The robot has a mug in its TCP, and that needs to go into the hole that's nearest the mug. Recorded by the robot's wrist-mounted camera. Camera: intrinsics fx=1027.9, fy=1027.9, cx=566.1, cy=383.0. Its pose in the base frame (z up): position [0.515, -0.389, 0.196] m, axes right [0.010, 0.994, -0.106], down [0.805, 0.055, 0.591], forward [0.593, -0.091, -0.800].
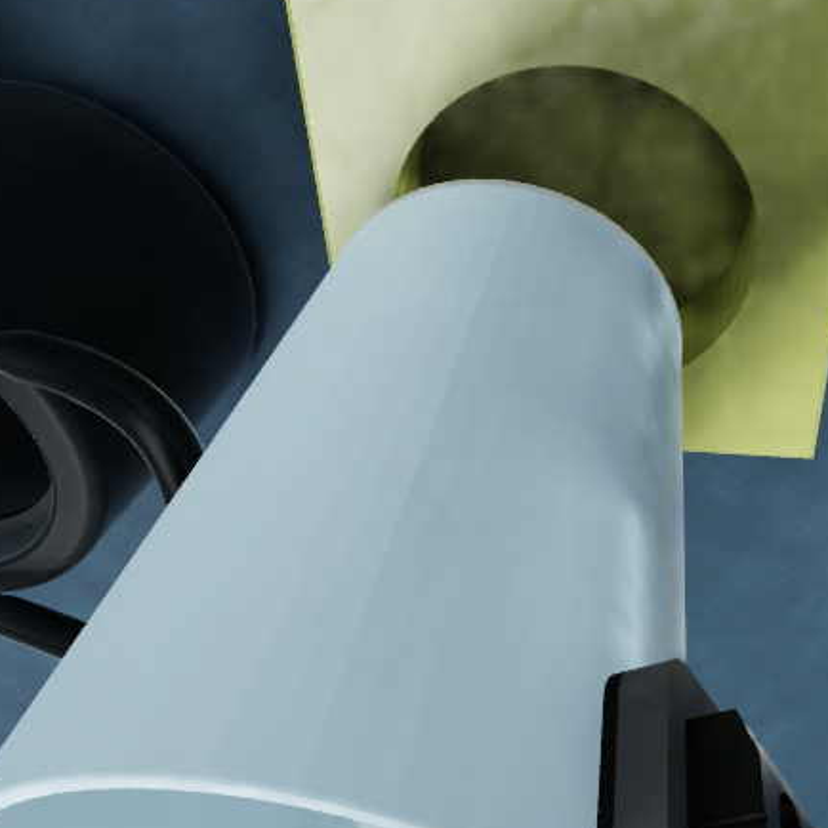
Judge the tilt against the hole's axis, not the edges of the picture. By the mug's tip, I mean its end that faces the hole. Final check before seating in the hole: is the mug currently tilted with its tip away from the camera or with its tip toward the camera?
It is tilted with its tip 5° toward the camera.
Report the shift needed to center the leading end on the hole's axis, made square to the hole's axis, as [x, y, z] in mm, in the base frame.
[-9.9, 10.6, 0.0]
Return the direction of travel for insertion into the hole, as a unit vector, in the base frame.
[0.00, 0.00, -1.00]
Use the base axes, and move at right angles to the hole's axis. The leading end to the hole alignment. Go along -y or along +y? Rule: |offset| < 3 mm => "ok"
+y
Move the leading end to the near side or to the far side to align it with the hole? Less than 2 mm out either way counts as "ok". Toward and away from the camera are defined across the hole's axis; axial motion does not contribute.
Near side
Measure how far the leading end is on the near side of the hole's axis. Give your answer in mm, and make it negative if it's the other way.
-12
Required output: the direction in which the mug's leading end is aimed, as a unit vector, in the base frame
[-0.09, 0.04, -1.00]
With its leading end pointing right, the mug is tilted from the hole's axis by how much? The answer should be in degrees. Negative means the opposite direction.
1
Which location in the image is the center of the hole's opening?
(572, 246)
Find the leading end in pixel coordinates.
(505, 332)
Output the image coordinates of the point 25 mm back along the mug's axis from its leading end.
(476, 429)
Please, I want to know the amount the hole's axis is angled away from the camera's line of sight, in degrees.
29
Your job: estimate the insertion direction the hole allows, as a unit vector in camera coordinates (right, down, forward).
[0.11, -0.59, 0.80]
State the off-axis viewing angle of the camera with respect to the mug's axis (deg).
40
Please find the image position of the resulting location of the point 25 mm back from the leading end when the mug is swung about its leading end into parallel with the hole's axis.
(481, 420)
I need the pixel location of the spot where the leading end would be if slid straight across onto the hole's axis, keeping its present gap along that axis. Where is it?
(563, 287)
